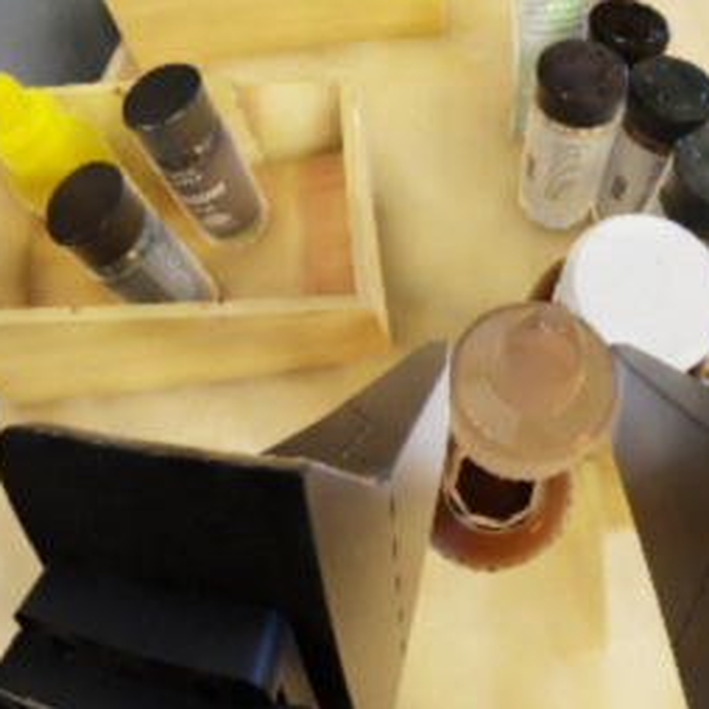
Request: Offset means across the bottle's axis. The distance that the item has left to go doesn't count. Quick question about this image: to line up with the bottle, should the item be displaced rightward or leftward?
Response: It should be displaced leftward.
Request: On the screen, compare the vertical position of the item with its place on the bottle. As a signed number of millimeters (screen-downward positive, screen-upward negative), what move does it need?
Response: +11 mm
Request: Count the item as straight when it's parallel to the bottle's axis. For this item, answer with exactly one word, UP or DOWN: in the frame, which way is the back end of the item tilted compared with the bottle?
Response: UP
